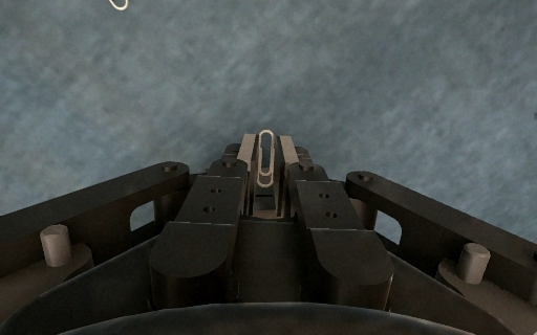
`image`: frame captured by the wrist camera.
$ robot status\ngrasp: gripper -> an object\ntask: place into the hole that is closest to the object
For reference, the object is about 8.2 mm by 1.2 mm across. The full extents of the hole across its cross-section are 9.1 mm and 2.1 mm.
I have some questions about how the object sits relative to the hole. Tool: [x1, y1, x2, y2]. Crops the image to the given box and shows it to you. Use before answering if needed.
[200, 120, 310, 230]
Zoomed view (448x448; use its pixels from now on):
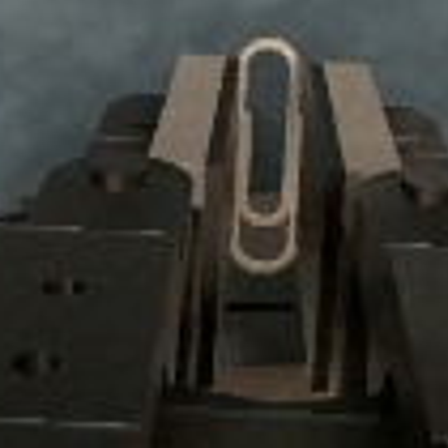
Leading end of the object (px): (261, 271)
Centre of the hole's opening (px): (258, 306)
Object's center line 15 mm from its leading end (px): (268, 153)
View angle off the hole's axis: 63°
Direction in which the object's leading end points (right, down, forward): [-0.06, 0.93, 0.37]
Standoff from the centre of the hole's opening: 2.7 mm
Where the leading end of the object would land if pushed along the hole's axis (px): (260, 291)
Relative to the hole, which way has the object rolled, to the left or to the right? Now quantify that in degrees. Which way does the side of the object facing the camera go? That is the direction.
Can't tell exactly from this view: probably between 21° left and 8° right. A closer look or another angle would help.
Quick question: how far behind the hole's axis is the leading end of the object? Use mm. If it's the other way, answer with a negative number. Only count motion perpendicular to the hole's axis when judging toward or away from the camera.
+4.0
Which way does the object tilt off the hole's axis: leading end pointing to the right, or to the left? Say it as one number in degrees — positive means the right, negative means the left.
0
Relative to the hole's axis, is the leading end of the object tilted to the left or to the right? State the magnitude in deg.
0°
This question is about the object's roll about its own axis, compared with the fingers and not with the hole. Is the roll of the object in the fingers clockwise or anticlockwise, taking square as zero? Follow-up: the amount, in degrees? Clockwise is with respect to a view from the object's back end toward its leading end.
Hard to tell from this view: somewhere between 16° clockwise and 13° anticlockwise. I'd look again from closer, or from another side.
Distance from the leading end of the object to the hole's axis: 4.0 mm
